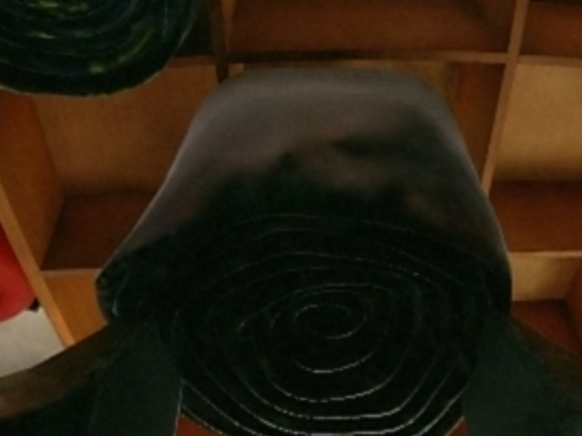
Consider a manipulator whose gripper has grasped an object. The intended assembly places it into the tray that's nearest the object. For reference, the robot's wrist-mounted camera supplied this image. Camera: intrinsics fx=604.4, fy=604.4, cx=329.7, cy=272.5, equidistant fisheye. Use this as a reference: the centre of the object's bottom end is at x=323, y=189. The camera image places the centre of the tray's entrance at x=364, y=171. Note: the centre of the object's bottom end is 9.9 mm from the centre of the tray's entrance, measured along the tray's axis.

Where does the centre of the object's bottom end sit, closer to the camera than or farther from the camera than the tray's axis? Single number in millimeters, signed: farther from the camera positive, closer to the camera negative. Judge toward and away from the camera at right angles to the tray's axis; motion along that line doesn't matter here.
-2.7
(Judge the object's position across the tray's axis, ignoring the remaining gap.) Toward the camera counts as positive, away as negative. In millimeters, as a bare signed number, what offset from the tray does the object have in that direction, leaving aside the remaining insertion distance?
2.7
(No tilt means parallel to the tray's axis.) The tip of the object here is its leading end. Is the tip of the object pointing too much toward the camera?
No
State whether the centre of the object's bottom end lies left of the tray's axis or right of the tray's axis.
Left
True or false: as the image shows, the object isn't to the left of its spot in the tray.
False
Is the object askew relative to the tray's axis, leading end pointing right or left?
Right
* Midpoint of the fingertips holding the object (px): x=325, y=285
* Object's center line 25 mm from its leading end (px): x=321, y=237
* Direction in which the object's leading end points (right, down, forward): [0.01, -0.64, 0.77]
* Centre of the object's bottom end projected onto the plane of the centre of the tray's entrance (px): x=321, y=169
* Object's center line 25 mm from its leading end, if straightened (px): x=327, y=246
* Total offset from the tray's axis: 14.1 mm
